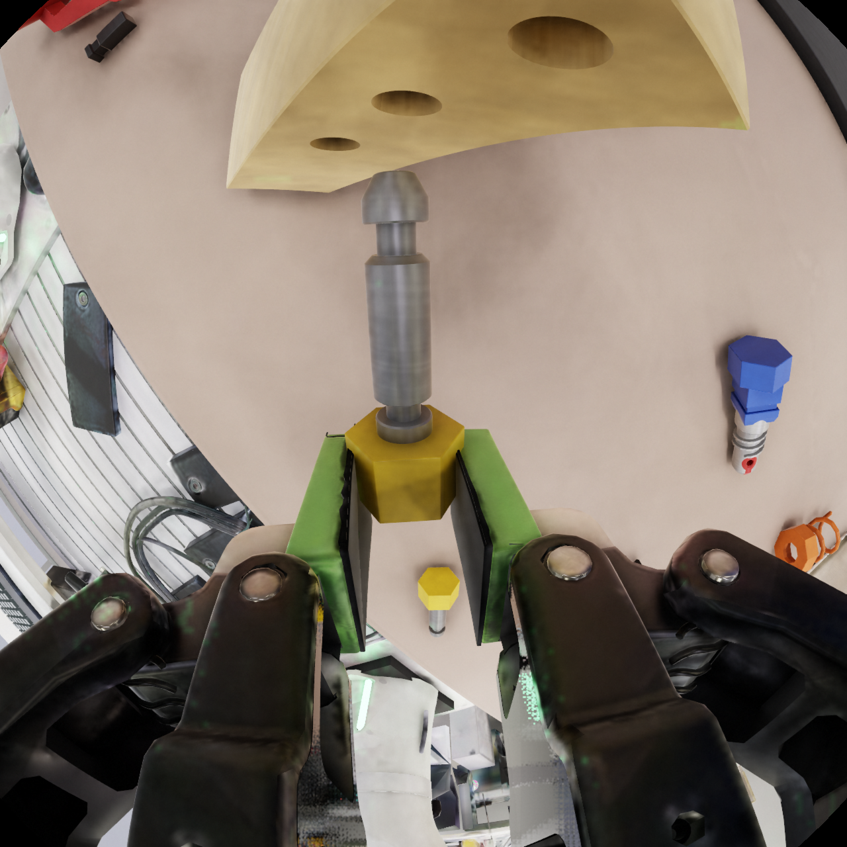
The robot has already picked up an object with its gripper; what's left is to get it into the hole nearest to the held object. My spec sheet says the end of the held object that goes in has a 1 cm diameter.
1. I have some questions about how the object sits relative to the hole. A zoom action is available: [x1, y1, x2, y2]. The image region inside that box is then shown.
[190, 0, 680, 490]
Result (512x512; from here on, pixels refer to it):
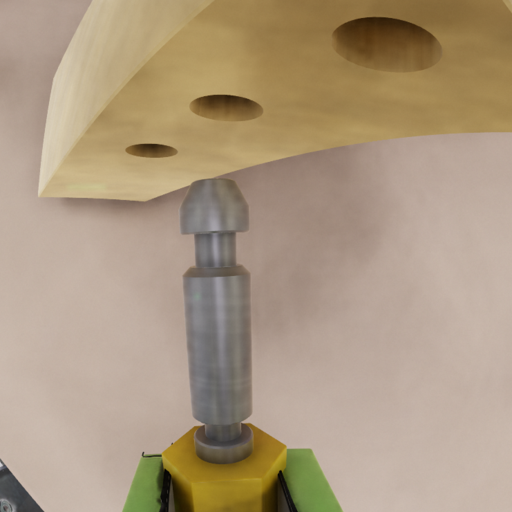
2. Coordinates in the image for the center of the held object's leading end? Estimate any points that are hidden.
[213, 180]
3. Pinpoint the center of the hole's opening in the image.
[226, 108]
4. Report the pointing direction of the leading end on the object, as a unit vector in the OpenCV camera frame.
[-0.02, -0.87, -0.49]
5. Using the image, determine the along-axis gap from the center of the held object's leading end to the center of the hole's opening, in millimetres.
12.9 mm
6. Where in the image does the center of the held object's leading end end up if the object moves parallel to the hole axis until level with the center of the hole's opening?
[221, 101]
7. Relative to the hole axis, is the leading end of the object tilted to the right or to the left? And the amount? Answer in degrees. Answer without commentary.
left, 6°
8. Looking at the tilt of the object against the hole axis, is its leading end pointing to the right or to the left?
left
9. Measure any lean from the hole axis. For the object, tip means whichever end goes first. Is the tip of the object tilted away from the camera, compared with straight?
No
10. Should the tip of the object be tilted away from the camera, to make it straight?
Yes
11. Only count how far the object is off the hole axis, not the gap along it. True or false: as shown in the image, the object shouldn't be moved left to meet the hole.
True
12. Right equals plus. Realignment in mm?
0.8 mm
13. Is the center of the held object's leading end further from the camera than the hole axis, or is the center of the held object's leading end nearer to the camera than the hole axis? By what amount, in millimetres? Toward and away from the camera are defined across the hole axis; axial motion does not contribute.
nearer, 2.8 mm
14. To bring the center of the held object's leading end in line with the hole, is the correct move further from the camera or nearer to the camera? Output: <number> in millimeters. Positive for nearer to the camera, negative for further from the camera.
-2.8
